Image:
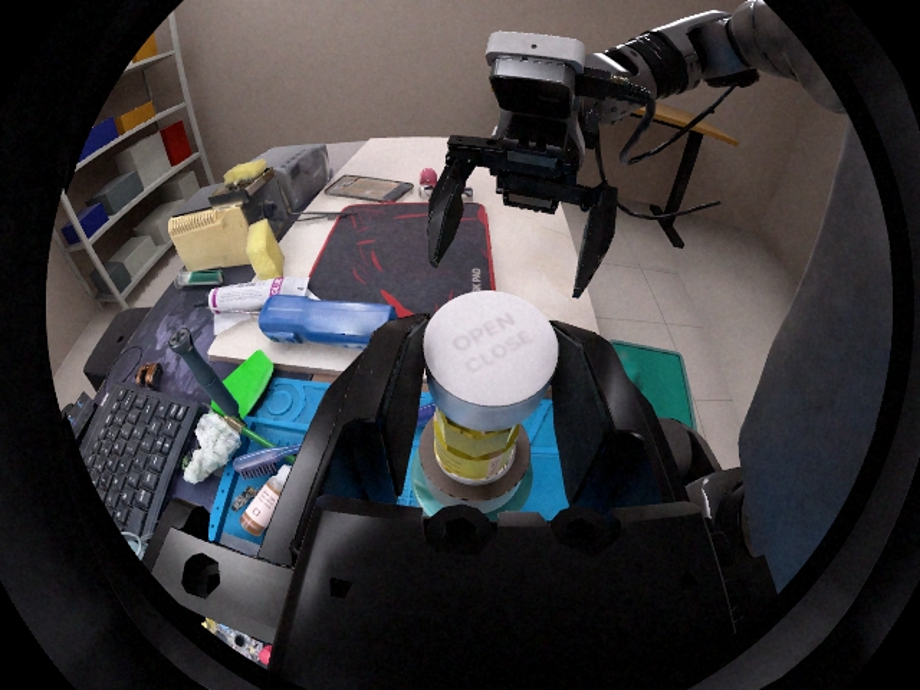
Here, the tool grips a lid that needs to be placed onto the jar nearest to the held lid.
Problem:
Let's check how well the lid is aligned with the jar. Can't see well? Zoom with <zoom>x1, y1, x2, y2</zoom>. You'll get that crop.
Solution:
<zoom>400, 300, 640, 540</zoom>
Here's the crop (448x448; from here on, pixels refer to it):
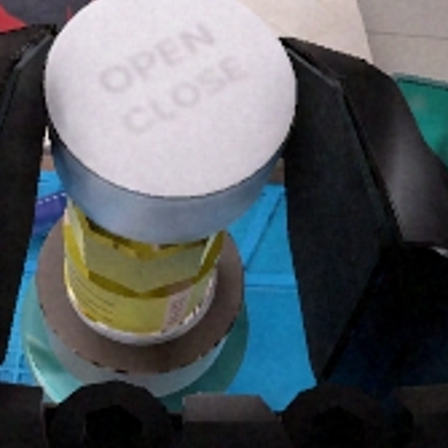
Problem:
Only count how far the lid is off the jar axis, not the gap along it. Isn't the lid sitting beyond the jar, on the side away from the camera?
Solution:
No
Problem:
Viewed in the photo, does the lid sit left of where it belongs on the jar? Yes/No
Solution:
No
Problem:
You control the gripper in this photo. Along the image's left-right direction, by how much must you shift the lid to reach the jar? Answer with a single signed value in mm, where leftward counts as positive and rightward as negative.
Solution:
+1.5 mm
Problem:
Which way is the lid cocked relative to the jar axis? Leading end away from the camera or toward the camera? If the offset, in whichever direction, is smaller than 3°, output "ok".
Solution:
Away
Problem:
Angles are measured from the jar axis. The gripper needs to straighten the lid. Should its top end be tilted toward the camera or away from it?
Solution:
away
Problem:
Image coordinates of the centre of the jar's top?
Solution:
(148, 187)
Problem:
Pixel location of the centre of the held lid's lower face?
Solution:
(163, 138)
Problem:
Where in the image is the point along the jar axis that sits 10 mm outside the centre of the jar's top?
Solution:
(151, 157)
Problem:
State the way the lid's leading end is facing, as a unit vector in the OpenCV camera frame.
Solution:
[0.00, 0.53, 0.85]
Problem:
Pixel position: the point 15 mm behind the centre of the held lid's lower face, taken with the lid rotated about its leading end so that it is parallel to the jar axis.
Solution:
(171, 73)
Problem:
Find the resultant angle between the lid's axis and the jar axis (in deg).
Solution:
9°
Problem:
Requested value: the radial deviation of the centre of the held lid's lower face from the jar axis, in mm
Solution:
4.5 mm
